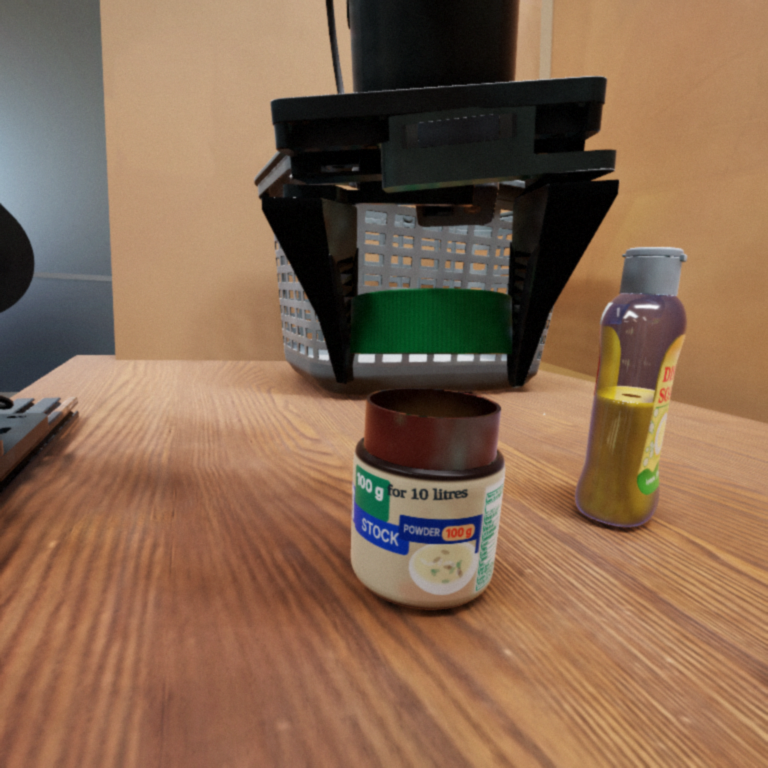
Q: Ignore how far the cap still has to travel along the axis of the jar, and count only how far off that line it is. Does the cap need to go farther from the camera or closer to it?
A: Farther from the camera, by 3.4 mm.
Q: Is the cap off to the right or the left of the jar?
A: It's off to the left.
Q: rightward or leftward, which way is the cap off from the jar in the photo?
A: leftward
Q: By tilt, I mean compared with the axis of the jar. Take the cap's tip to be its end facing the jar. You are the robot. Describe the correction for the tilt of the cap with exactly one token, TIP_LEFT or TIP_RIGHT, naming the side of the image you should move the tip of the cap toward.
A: TIP_LEFT
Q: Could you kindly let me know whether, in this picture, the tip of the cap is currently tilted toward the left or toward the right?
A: The tip is tilted toward the right.
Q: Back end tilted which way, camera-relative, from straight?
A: Away from the camera.
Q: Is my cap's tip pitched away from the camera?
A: No.
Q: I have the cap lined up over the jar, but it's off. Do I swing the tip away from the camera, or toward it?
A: Away from the camera.
